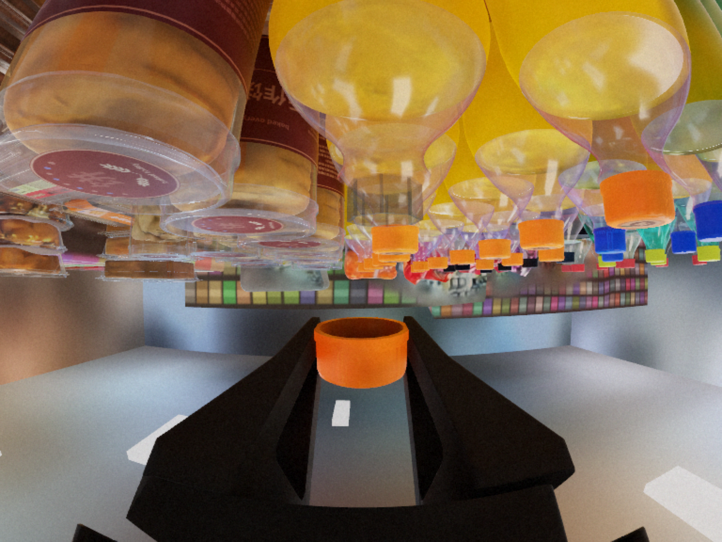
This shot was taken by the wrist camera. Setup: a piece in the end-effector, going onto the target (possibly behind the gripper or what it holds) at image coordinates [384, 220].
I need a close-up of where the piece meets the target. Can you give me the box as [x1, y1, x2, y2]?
[260, 150, 520, 410]
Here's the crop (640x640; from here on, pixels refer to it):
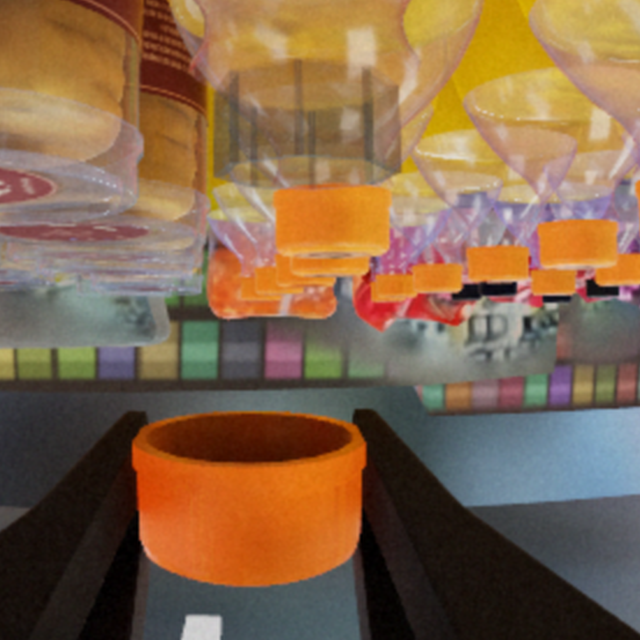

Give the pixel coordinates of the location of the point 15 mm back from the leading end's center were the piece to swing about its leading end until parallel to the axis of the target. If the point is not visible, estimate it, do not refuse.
(249, 542)

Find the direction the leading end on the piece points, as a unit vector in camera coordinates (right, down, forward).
[-0.01, -1.00, -0.07]

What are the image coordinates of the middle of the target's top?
(306, 174)

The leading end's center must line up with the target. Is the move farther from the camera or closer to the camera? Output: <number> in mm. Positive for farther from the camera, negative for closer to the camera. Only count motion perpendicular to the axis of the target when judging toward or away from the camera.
2.7

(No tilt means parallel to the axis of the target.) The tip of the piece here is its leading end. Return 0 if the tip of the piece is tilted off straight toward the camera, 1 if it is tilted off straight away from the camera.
0

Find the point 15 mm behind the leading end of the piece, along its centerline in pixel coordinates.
(249, 538)

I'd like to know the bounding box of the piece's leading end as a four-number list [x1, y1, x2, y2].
[131, 411, 367, 467]

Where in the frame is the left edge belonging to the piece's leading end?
(132, 434)

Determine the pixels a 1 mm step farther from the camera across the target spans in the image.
1.4

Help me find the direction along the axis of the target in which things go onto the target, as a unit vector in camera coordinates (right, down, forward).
[0.00, -1.00, 0.04]

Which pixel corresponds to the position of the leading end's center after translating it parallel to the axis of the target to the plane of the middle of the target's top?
(248, 171)

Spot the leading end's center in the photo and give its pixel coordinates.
(249, 435)

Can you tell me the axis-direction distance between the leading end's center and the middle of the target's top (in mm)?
35.8 mm
